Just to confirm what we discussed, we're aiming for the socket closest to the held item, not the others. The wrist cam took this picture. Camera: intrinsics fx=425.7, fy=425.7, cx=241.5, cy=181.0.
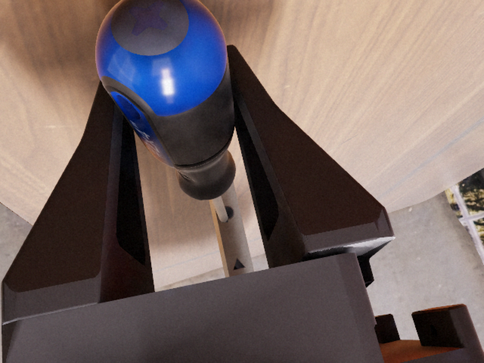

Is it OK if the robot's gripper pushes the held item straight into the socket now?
Not yet. Tilt the held item's back end 7° right, pivoting on its leading end. Shift the held item 1.9 mm right and 8.8 mm toward the top of the picture. Then slide it straight in.
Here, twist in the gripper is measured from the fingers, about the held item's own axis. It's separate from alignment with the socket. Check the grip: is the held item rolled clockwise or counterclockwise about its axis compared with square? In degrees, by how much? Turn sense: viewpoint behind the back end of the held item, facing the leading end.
Unclear from this view: somewhere between 6° clockwise and 24° counterclockwise. A closer look or another angle would help.
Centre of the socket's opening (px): [227, 212]
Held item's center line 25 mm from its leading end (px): [221, 212]
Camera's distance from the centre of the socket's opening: 31.5 cm
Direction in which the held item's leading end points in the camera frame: [0.04, 0.30, 0.95]
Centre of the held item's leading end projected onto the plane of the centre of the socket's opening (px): [224, 224]
